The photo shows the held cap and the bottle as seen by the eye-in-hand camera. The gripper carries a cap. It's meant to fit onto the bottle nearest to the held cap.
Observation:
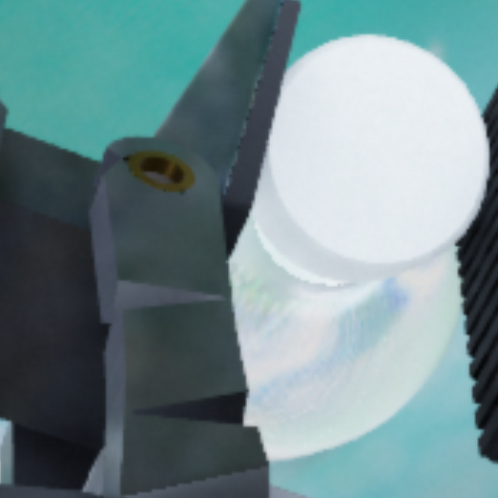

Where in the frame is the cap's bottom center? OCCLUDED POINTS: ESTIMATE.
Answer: (352, 166)

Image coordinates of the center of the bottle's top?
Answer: (330, 206)

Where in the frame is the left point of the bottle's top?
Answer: (252, 203)

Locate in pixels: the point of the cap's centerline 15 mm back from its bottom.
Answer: (376, 150)

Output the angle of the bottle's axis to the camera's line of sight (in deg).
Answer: 15.4°

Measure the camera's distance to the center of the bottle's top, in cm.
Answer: 19.6 cm

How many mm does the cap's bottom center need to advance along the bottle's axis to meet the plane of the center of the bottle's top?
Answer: 37.7 mm

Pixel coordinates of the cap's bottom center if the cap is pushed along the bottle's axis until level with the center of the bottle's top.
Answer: (328, 222)

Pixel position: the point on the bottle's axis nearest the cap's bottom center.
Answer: (355, 148)

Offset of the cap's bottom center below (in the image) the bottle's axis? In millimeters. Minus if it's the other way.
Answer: 3.1

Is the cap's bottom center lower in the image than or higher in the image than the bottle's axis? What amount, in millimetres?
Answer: lower, 3.1 mm

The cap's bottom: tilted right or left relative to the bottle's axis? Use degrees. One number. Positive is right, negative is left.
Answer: -6.3

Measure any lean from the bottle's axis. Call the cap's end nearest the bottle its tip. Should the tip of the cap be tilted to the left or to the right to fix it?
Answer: The tip should be tilted to the right.

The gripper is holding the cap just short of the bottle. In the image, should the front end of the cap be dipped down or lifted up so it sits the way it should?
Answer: down

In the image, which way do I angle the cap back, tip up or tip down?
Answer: Tip down
